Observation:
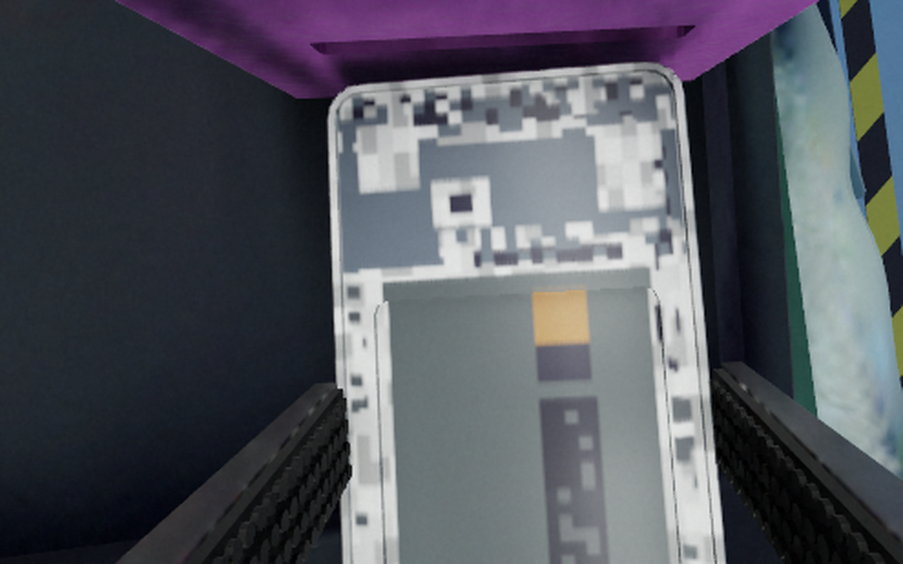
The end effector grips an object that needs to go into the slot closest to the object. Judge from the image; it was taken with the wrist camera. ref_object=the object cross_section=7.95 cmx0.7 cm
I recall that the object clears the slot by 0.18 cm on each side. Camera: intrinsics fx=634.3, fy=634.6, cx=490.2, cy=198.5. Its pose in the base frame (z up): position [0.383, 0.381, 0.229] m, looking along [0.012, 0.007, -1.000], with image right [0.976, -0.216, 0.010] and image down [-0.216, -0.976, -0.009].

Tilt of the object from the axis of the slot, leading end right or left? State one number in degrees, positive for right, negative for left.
-1
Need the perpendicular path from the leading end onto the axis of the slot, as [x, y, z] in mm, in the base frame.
[0.5, -0.1, 3.3]
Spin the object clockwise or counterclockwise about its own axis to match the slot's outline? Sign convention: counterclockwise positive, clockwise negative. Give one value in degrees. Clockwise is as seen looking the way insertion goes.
-4
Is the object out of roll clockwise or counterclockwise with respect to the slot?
counterclockwise
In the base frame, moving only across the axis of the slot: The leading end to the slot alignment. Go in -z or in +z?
+z
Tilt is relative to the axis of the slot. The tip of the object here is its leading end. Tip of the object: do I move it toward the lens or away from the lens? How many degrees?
Toward the lens, 5°
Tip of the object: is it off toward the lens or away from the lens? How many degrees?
Away from the lens, 5°
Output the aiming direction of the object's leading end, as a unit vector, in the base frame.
[0.16, 0.98, -0.09]
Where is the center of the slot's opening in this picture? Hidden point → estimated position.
[502, 40]
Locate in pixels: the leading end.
[500, 75]
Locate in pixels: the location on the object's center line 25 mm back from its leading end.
[507, 185]
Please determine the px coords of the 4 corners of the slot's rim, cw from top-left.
[308, 43], [697, 24], [682, 38], [321, 54]
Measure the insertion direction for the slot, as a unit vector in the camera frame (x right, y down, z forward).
[-0.05, -1.00, 0.01]
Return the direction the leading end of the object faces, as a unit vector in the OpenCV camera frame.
[-0.06, -0.99, 0.09]
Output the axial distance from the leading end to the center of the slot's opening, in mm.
7 mm
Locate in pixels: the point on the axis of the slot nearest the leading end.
[503, 72]
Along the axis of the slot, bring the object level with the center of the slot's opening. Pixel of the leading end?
[499, 44]
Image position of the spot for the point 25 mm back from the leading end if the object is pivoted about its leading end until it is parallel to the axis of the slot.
[505, 185]
